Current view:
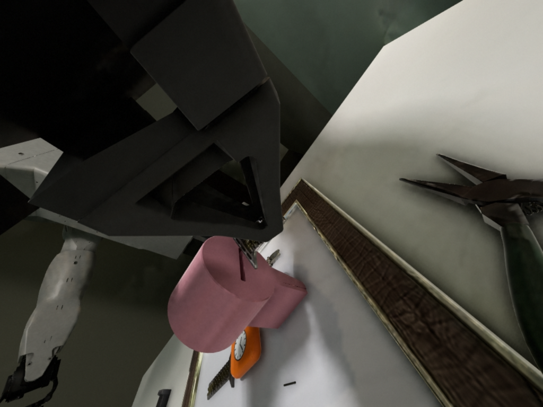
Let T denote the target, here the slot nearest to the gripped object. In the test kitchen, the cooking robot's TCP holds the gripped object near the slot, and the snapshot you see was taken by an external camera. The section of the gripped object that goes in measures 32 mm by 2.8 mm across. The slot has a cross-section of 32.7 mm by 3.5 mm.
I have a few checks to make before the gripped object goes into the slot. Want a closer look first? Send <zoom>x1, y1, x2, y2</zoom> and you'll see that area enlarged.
<zoom>190, 210, 290, 310</zoom>
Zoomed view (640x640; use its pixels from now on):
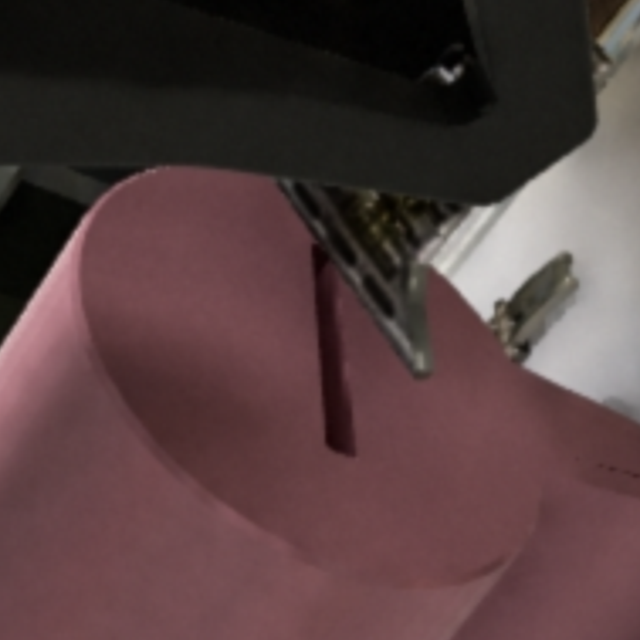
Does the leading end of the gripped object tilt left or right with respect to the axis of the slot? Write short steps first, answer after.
Leading end at (338, 266)
10 mm back along its center line: (396, 197)
If it were straight, that would be at (387, 196)
The difference has a component of 7.7 px right
At about 9.2 px/mm, that's 7.7 / 9.2 = 0.8 mm
Its tail end leans asin(0.8 / 10) = 5° that way, so its leading end points left
So: Left
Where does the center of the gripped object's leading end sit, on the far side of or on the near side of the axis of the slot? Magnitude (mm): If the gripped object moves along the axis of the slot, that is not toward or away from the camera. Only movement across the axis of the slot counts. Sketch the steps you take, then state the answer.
Leading end at (338, 266), slot at (331, 336)
Gap along the axis ≈ 6.9 mm
Pushed straight in, it lands at (304, 313)
Its miss has a component of 2.8 px to the far side
Scale that way ≈ 5.18 px/mm
Offset = 2.8 / 5.18 = 0.5 mm
So: 0.5 mm to the far side
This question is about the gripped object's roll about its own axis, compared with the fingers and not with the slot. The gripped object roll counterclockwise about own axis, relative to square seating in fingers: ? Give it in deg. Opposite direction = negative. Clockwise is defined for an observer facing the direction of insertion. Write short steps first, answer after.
Across its leading end, its midline runs from (269, 169) to (419, 379)
Square in the fingers, that would run from (300, 181) to (385, 373)
So it's rolled about 19° counterclockwise
So: 19
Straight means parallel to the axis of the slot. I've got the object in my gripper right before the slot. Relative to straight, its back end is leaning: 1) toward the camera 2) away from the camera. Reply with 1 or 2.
2
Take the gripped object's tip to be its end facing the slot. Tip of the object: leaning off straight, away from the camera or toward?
Toward
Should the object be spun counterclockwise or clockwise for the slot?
Clockwise
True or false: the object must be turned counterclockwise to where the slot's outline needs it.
False
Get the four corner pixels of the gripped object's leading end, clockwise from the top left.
(261, 168), (277, 171), (426, 380), (411, 380)
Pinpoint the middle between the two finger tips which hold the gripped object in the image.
(500, 110)
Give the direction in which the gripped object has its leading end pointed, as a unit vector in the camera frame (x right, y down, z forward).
[-0.64, 0.76, 0.05]
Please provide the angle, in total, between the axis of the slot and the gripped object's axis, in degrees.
9
